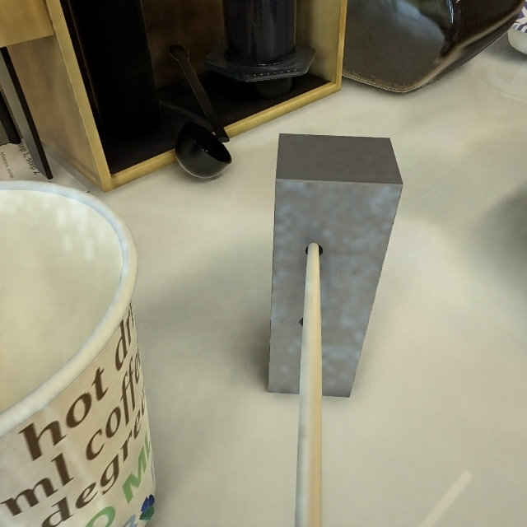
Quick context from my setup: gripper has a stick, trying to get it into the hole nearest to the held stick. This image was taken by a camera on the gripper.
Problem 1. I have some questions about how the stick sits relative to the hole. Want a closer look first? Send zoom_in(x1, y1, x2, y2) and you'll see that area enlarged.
zoom_in(260, 200, 360, 300)
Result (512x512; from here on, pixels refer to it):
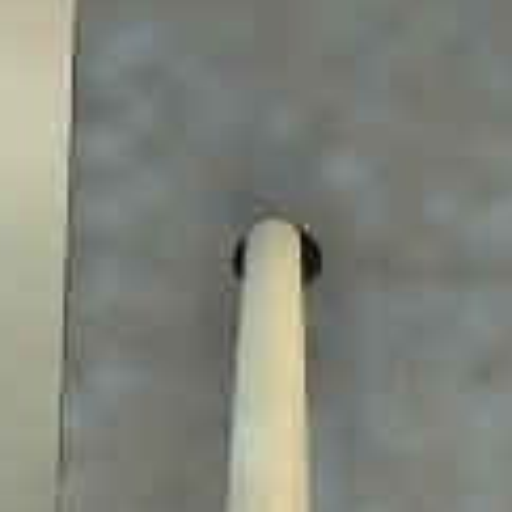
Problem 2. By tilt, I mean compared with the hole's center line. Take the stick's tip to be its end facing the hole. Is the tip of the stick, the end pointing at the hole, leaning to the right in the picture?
Yes
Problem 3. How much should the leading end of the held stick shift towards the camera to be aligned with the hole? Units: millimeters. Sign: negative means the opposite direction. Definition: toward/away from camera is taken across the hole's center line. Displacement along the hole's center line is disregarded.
-2.1
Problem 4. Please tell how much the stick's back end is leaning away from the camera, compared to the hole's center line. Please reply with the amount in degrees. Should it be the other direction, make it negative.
-0.9
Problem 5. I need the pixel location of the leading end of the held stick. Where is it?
(273, 237)
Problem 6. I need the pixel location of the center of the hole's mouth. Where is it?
(277, 260)
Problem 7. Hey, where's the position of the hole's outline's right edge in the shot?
(323, 259)
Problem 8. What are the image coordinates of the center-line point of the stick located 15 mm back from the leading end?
(270, 402)
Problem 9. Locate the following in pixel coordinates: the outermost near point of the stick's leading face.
(272, 216)
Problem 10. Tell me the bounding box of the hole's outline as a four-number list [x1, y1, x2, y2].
[231, 225, 323, 294]
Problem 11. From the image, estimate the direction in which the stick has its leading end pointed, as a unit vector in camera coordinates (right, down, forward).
[0.09, -0.66, 0.75]
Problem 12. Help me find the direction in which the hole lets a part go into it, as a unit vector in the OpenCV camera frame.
[0.06, -0.67, 0.74]
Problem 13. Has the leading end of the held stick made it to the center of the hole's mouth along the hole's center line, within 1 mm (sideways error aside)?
Yes
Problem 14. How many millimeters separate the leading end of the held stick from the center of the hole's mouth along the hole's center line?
0.2 mm
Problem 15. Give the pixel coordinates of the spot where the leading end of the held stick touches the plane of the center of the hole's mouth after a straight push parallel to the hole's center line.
(273, 235)
